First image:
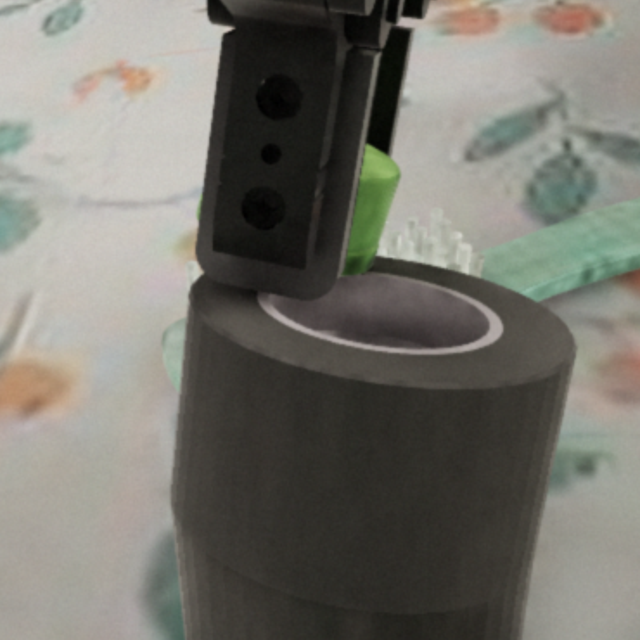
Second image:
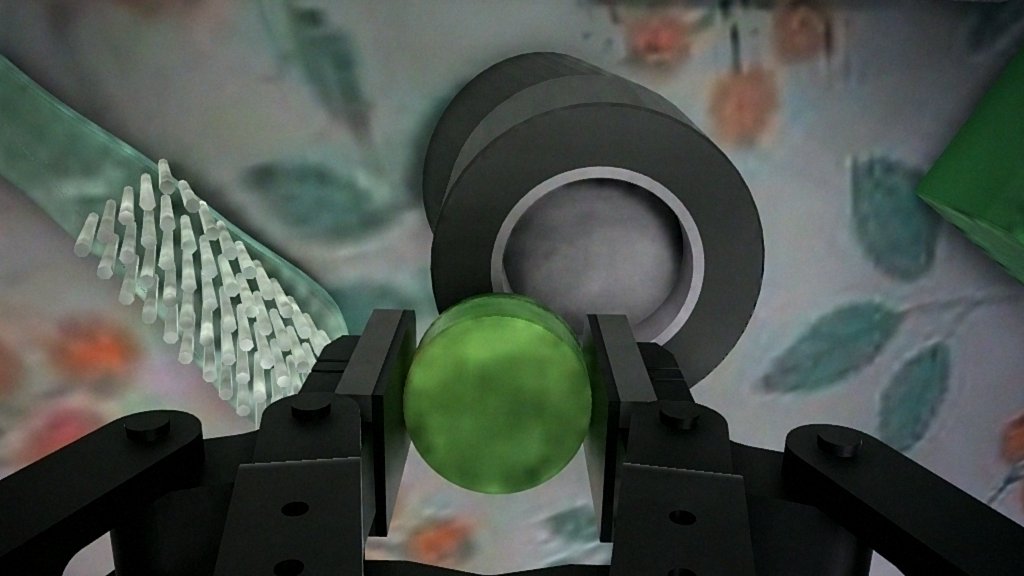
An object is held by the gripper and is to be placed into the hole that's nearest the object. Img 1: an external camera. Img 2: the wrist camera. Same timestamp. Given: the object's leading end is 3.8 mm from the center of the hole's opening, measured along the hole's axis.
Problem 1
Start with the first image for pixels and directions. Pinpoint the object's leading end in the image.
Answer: (283, 237)
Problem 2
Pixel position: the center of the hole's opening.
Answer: (377, 308)
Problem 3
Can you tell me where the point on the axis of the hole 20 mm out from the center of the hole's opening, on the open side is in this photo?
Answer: (396, 179)
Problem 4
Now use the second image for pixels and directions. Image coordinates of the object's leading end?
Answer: (499, 377)
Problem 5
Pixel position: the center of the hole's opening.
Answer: (597, 271)
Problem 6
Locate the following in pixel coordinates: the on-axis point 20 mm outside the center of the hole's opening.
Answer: (608, 315)
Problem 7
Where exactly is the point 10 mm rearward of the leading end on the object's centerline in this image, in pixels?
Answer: (498, 394)
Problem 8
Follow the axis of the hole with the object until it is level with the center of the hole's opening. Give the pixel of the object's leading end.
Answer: (500, 368)
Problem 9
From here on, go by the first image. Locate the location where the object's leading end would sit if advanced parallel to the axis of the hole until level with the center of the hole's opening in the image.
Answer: (280, 258)
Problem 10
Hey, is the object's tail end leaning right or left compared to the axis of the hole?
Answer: right
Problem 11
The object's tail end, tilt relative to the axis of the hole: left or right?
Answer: right
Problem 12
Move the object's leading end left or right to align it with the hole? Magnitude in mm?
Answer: 16 mm right
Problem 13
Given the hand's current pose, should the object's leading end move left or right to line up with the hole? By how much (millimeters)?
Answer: 16 mm right
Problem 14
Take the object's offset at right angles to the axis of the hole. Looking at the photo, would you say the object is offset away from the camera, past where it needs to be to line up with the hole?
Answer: Yes
